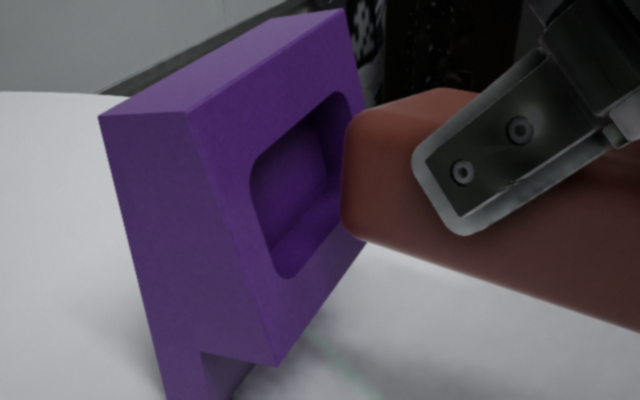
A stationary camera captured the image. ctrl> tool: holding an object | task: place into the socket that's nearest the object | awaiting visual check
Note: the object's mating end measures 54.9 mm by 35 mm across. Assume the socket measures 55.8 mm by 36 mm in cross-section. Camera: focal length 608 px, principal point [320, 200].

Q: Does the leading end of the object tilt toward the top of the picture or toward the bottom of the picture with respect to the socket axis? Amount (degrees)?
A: Up, 13 degrees

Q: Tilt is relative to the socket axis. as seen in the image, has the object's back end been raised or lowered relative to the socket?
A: it's been lowered.

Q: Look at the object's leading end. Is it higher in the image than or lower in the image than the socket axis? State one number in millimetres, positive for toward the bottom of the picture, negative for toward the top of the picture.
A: -7.7

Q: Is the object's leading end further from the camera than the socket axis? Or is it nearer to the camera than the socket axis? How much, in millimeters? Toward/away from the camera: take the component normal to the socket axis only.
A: Further, 13.3 mm

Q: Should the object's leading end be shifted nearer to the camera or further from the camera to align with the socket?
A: Nearer

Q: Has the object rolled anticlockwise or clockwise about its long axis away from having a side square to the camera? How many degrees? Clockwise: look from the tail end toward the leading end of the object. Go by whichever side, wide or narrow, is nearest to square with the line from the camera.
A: Anticlockwise, 19 degrees

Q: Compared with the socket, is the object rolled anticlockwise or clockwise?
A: Clockwise

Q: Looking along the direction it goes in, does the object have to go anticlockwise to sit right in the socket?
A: Yes

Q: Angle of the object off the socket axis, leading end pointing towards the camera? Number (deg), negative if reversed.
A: -2

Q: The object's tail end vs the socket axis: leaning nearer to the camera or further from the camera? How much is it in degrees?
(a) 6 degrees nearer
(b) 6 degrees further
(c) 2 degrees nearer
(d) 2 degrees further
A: c

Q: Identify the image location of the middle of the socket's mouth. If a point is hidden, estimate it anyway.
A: [315, 179]

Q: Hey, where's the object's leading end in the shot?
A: [382, 153]

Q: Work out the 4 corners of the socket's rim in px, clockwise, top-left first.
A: [241, 170], [344, 82], [368, 186], [282, 292]

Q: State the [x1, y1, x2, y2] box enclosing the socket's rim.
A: [241, 82, 368, 292]

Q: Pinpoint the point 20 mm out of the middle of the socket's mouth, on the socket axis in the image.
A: [379, 181]

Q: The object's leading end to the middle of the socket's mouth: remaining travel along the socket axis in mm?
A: 14.5 mm

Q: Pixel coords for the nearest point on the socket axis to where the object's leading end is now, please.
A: [361, 180]

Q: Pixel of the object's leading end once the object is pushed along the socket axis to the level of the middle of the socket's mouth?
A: [338, 153]
